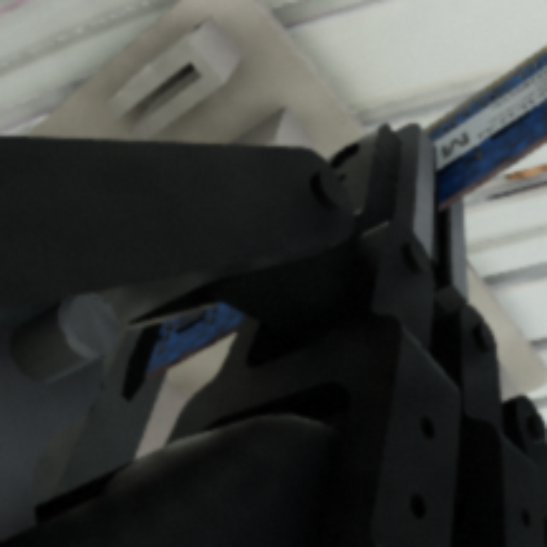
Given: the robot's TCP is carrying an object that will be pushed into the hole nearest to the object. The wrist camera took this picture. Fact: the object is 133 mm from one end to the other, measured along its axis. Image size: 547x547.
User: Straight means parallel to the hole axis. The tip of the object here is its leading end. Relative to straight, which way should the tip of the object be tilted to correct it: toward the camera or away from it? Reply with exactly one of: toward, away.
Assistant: away

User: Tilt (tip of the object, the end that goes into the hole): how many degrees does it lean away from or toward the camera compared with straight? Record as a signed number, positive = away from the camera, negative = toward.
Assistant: -3°

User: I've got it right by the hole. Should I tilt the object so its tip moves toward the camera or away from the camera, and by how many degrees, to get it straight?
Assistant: Tip away from the camera, 3°

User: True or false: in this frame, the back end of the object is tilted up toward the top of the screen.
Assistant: True

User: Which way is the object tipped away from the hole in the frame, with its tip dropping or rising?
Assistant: dropping

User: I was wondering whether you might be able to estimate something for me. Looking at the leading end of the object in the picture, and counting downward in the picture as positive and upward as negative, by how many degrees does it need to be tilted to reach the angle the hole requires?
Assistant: -3°

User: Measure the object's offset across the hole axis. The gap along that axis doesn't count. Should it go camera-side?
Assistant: No.
